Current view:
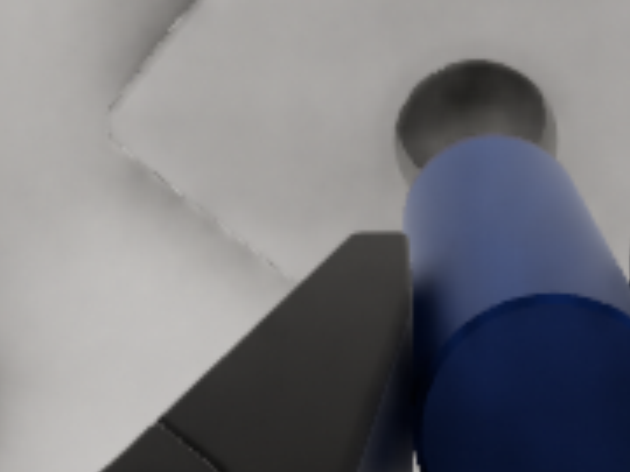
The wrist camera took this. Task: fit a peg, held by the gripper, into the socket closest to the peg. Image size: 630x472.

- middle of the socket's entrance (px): (475, 140)
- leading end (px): (492, 221)
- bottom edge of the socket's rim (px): (475, 220)
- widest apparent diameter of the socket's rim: 163 px
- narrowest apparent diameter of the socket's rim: 158 px
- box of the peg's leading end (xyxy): [402, 132, 582, 309]
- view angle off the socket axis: 11°
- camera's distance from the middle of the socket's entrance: 16.2 cm
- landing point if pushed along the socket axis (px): (481, 169)
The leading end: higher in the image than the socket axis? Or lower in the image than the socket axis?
lower
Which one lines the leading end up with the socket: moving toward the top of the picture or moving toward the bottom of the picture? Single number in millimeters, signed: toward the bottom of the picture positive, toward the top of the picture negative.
-3.0
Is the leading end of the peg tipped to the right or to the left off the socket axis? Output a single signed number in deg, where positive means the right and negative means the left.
-1
